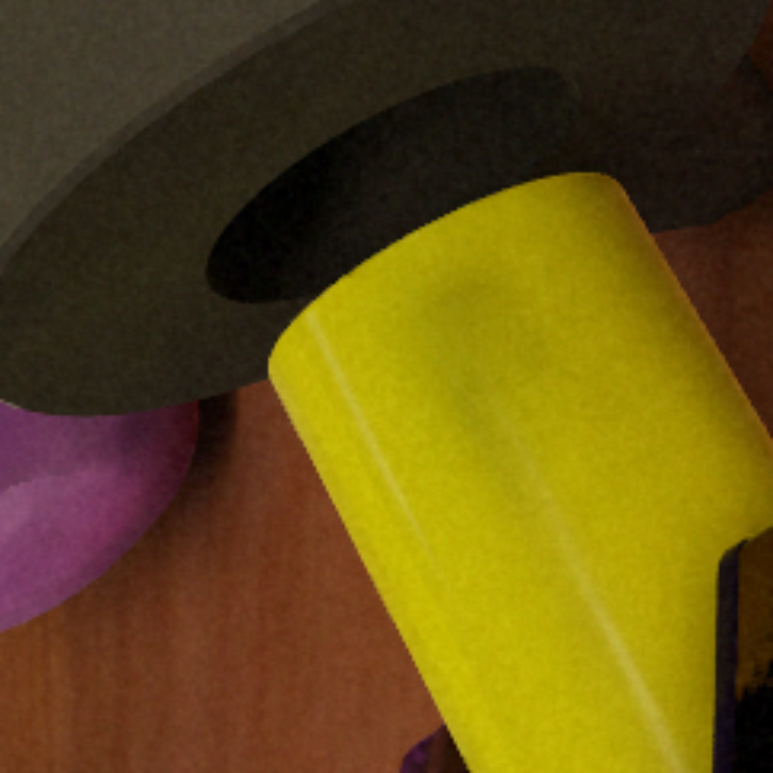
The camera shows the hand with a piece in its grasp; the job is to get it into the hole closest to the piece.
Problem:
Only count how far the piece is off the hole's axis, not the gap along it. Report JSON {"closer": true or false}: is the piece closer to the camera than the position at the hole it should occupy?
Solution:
{"closer": false}
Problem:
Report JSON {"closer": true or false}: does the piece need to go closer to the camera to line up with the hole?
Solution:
{"closer": true}
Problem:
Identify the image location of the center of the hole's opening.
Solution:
(398, 191)
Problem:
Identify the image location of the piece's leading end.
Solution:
(447, 281)
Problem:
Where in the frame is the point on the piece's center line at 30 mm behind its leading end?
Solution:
(644, 641)
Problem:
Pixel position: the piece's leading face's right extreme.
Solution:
(620, 186)
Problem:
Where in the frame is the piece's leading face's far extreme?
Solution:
(471, 324)
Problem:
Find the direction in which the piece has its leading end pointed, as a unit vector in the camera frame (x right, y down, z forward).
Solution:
[-0.48, -0.83, 0.28]
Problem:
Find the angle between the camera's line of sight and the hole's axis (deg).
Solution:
70°
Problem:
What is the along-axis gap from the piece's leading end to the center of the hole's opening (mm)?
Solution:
7.5 mm
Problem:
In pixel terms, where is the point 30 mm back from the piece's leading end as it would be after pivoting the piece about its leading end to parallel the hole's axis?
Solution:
(645, 640)
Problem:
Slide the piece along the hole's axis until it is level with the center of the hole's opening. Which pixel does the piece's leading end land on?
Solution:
(401, 197)
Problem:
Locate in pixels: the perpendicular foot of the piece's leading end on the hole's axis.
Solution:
(444, 275)
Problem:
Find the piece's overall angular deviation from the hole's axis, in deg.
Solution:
0°
